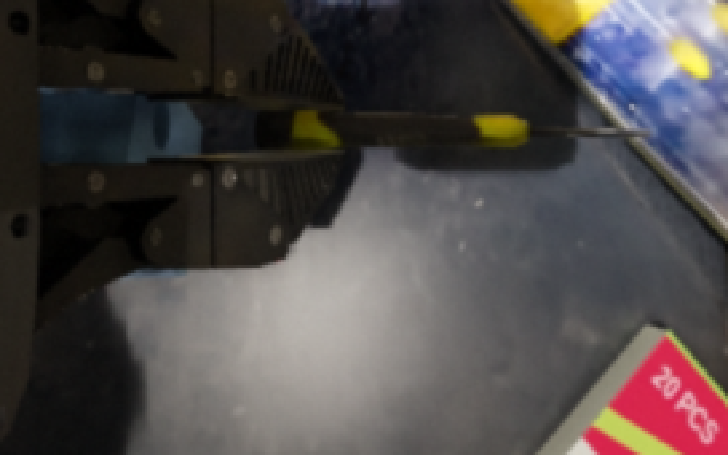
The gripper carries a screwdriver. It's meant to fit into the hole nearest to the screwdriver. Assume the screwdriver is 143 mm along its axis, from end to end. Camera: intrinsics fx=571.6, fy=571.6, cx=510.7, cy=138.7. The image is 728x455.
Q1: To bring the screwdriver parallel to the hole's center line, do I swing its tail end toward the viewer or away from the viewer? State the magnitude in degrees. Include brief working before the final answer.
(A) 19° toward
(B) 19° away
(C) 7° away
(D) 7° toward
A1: If it were straight, the screwdriver would be seen about 81° from end-on
It's seen about 74° from end-on
Its tail end leans 81 - 74 = 7° toward the viewer, so its leading end points away from the viewer
So: C
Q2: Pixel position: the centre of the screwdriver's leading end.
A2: [260, 130]
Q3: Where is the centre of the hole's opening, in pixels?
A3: [161, 124]
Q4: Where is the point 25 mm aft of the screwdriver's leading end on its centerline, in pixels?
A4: [334, 130]
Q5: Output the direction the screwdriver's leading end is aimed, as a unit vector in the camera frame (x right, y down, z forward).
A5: [-0.99, -0.01, -0.14]
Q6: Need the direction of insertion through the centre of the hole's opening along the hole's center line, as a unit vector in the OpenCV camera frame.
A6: [-0.97, 0.00, -0.25]
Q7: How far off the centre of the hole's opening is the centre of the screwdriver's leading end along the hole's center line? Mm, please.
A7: 32.2 mm
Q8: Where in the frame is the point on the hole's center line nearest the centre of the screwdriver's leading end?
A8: [262, 125]
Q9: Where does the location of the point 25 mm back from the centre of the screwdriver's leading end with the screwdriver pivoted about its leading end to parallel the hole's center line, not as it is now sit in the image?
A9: [334, 130]
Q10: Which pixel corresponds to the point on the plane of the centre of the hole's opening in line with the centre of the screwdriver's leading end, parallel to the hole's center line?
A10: [157, 129]
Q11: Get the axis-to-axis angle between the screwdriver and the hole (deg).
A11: 7
